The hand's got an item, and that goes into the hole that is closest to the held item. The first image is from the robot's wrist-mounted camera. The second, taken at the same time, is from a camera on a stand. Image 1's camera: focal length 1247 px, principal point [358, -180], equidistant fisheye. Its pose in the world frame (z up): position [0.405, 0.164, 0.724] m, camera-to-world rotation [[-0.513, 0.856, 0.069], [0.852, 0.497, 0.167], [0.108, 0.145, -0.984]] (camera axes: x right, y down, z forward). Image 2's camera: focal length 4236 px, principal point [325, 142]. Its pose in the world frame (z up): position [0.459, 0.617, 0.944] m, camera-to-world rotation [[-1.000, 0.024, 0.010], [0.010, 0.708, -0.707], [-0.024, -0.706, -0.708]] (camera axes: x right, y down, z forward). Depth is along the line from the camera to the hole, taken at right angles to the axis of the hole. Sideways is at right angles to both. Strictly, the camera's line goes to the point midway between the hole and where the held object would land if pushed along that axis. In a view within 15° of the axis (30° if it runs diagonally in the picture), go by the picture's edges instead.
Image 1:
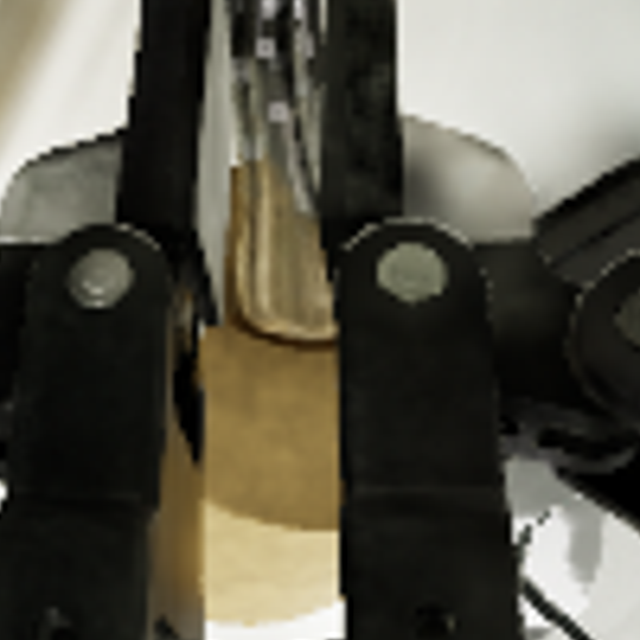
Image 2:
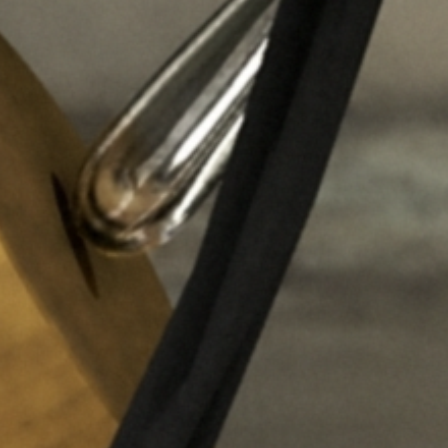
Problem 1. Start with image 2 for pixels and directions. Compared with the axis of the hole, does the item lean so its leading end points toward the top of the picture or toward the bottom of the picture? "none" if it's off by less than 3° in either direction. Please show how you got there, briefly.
Leading end at [87, 240]
30 mm back along its center line: [235, 66]
If it were straight, that would be at [284, 130]
The difference has a component of 79.7 px toward the top of the picture
At about 7.66 px/mm, that's 79.7 / 7.66 = 10.4 mm
Its rear end leans asin(10.4 / 30) = 20° that way, so its leading end points toward the bottom of the picture
Answer: down
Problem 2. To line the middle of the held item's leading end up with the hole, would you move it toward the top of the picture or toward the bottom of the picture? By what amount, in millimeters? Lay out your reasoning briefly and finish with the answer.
Leading end at [87, 240], hole at [74, 235]
Gap along the axis ≈ 1.7 mm
Pushed straight in, it lands at [75, 247]
Its miss has a component of 10.8 px toward the bottom of the picture
Scale that way ≈ 7.6 px/mm
Offset = 10.8 / 7.6 = 1.4 mm
Answer: up, 1.4 mm
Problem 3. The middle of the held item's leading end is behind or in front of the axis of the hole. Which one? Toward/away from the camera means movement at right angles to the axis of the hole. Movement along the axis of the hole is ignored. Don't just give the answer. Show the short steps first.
Image 2: leading end at [87, 240], hole at [74, 235]
Image 1: leading end at [314, 335], hole at [293, 331]
Let g be the gap along the axis, d the offset away from image 2's camera, and s the offset downward in image 2
s ≈ 1.4 mm
In image 2 it looks 1.1 mm out along the axis: 0.98 g + 0.21 d = 1.1
In image 1 it looks 3.4 mm across the axis (right is positive): -0.89 d + 0.45 s = 3.4
Solving: g = 1.8 mm, d = -3.1 mm
Answer: in front
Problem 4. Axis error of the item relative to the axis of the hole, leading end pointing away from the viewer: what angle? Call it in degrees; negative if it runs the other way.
-6
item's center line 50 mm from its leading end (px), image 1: [295, 186]
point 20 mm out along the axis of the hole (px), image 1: [327, 265]
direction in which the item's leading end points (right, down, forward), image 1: [0.02, 0.74, 0.67]
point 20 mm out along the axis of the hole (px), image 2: [204, 162]
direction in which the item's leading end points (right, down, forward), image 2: [-0.65, 0.76, 0.05]
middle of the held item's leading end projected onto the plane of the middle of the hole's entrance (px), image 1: [311, 340]
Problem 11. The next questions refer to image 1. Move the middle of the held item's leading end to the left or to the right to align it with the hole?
left
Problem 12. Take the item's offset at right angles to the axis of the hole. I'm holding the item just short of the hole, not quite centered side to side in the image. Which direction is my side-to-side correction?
Leftward.
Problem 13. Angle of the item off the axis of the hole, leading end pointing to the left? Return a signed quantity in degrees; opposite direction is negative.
-14
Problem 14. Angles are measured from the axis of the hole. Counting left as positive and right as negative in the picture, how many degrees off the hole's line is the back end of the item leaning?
14°
